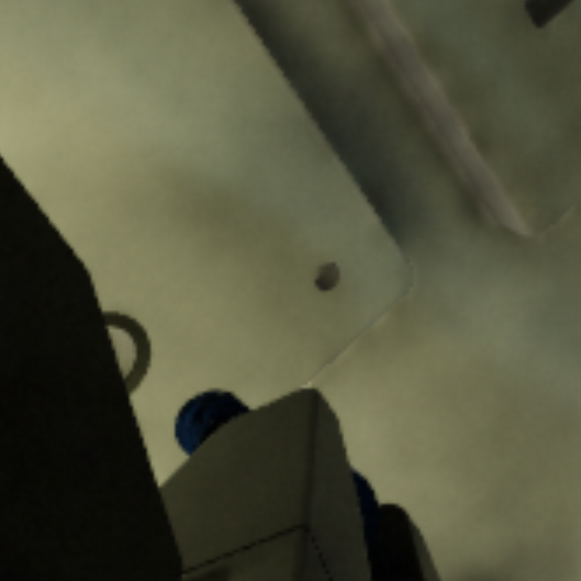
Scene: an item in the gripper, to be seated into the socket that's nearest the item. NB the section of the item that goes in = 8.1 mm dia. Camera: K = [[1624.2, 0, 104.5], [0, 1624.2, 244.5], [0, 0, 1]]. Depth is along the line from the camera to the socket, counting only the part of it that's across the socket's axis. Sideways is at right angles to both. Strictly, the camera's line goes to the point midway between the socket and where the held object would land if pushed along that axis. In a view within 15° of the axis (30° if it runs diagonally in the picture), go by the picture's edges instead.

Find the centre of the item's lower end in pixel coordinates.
(209, 423)

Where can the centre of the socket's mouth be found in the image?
(104, 360)

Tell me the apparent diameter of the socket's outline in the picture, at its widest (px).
71 px

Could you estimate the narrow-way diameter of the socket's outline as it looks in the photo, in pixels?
60 px

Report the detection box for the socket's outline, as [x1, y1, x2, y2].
[71, 327, 137, 393]

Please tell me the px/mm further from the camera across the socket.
6.9

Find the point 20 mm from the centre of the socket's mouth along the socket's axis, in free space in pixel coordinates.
(170, 424)

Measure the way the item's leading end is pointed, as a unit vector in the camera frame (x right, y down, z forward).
[-0.30, -0.24, 0.92]

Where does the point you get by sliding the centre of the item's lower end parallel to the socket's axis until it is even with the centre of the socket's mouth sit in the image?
(109, 331)

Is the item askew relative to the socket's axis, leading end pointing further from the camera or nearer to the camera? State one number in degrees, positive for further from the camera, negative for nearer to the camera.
6.2

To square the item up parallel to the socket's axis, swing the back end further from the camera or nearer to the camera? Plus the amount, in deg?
Further, 6.2 deg

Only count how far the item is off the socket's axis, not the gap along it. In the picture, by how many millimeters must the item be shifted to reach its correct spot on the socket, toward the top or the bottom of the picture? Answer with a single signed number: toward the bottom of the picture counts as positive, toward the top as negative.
+3 mm
